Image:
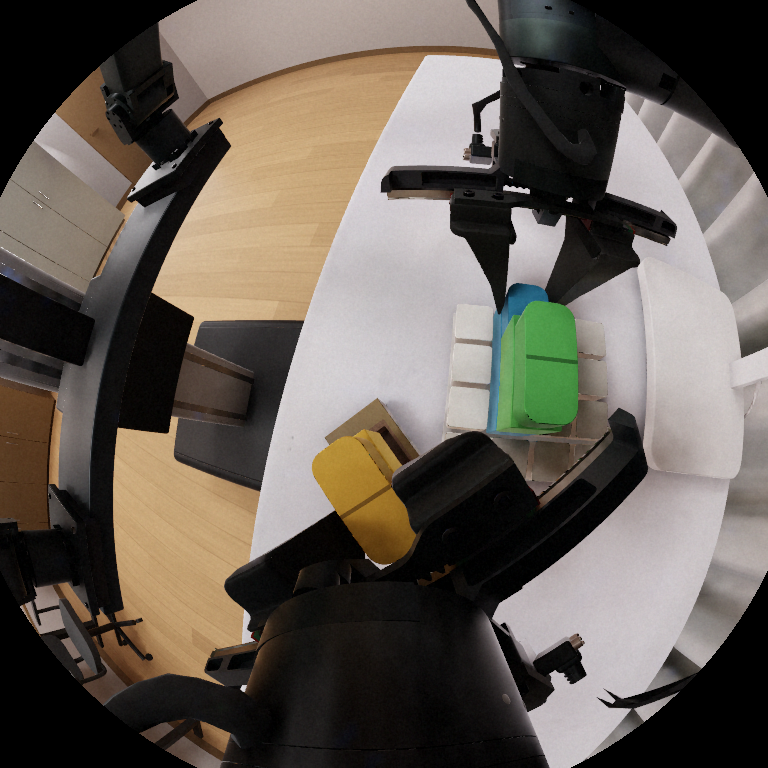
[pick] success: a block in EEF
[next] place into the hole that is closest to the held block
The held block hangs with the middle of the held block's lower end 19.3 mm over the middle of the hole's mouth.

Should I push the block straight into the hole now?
No. Shift the block 4.2 mm up in the image. Then guide it straight in.
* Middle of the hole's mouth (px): (393, 476)
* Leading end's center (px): (387, 485)
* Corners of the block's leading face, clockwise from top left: (341, 458), (378, 432), (435, 512), (396, 537)
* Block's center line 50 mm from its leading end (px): (368, 499)
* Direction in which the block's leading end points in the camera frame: [0.18, 0.21, 0.96]
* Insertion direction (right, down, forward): [0.18, 0.20, 0.96]
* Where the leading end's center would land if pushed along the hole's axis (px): (392, 482)
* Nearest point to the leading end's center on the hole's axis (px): (388, 479)
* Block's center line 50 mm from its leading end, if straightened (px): (368, 500)
